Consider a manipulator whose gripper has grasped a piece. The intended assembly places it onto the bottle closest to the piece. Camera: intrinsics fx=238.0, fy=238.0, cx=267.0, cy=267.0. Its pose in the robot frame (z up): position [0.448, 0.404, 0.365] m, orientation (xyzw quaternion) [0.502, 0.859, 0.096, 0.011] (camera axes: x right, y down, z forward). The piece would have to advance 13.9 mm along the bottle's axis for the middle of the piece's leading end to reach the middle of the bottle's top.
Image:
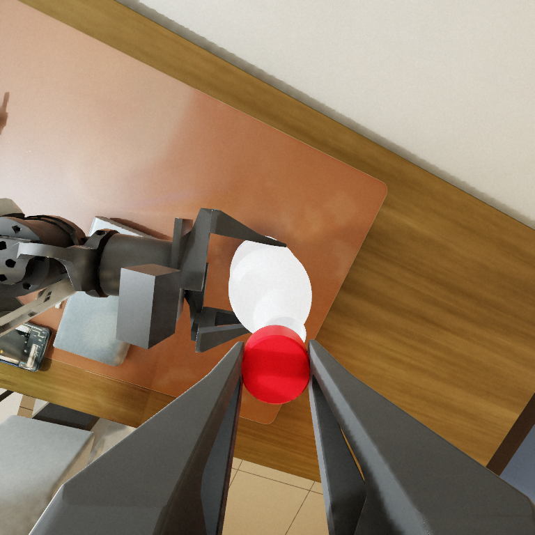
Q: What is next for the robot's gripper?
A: Swing the piece's rear end 3° right and 8° away from the camera, pivoting on its leading end. Move the piece 7 mm right and 2 mm towards the camera. Then guide it straight on.
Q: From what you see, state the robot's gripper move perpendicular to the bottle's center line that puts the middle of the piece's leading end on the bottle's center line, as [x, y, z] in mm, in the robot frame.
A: [-6.3, 3.7, 0.0]
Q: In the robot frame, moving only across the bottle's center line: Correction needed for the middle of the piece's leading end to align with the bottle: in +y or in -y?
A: +y
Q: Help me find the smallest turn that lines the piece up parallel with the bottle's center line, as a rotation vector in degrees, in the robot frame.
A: [-8, 4, 0]
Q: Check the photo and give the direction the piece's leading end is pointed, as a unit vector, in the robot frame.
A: [0.07, 0.14, -0.99]
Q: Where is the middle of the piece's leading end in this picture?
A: (275, 355)
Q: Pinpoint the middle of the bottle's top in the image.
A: (283, 335)
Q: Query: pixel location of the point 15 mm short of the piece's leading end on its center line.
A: (275, 370)
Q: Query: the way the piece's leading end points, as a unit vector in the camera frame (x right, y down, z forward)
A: [0.01, -0.05, 1.00]
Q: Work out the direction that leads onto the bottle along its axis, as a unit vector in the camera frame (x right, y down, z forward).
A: [-0.08, -0.18, 0.98]
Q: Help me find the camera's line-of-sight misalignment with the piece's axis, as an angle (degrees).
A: 23°
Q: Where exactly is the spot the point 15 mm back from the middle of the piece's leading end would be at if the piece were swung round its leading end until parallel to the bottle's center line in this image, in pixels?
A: (278, 374)
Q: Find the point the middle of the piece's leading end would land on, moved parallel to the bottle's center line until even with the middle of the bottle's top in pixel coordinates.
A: (272, 342)
